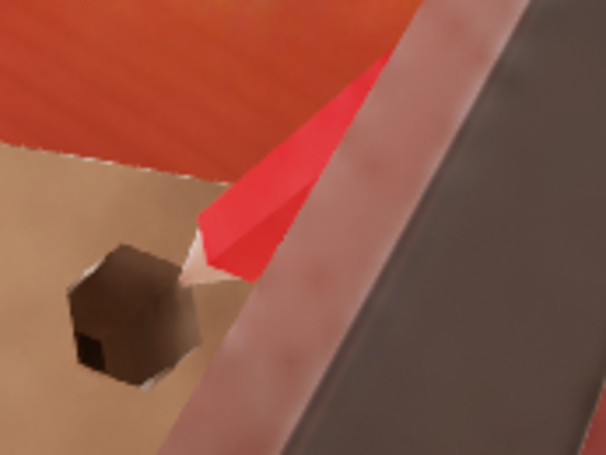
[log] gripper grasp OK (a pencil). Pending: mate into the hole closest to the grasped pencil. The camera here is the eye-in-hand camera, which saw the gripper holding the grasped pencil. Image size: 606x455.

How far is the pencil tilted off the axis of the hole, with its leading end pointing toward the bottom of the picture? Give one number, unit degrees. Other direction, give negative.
2
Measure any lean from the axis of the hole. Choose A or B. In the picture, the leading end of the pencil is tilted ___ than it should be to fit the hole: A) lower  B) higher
A
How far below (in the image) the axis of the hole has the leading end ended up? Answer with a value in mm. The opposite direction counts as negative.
-2.3
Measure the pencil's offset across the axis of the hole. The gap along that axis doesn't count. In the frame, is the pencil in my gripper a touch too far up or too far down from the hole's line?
up
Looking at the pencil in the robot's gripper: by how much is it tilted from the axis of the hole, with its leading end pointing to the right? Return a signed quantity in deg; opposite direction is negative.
-3
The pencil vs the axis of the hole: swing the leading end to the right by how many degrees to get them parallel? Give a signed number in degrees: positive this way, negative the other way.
3
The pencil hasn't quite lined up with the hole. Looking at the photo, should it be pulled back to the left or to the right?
It should be pulled back to the left.
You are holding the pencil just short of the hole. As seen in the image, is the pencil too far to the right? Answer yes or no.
Yes
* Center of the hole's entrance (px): (134, 316)
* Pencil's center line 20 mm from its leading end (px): (249, 228)
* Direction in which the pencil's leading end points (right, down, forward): [-0.29, 0.39, 0.87]
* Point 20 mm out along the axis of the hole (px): (186, 273)
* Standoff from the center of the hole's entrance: 4.6 mm
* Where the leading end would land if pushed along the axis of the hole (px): (169, 292)
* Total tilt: 3 degrees
